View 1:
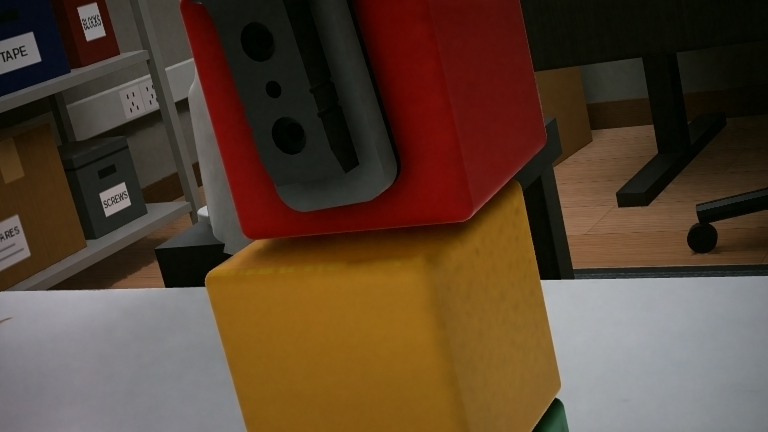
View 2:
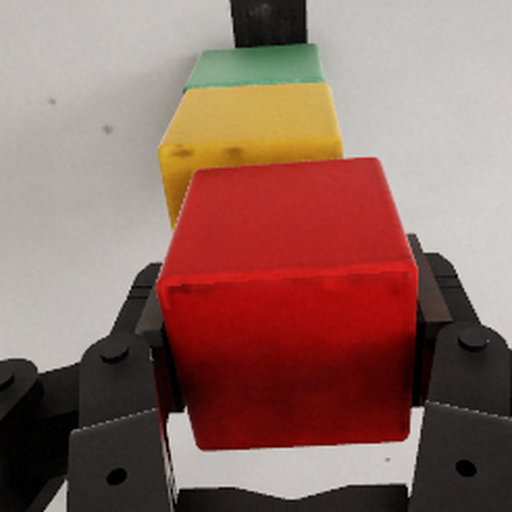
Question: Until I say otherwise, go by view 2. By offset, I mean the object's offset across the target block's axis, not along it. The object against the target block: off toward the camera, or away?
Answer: away

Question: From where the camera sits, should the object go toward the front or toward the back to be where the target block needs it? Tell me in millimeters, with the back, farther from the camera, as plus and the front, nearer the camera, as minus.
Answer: -2.8 mm

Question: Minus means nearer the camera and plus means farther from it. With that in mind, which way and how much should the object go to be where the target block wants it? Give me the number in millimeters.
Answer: -2.8 mm

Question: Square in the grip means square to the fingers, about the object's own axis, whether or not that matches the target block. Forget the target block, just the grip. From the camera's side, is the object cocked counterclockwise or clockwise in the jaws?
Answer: counterclockwise

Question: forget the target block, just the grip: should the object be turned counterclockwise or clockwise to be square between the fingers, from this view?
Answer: clockwise

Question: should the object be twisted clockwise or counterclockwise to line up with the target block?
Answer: clockwise

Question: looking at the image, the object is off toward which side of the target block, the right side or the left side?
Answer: the right side
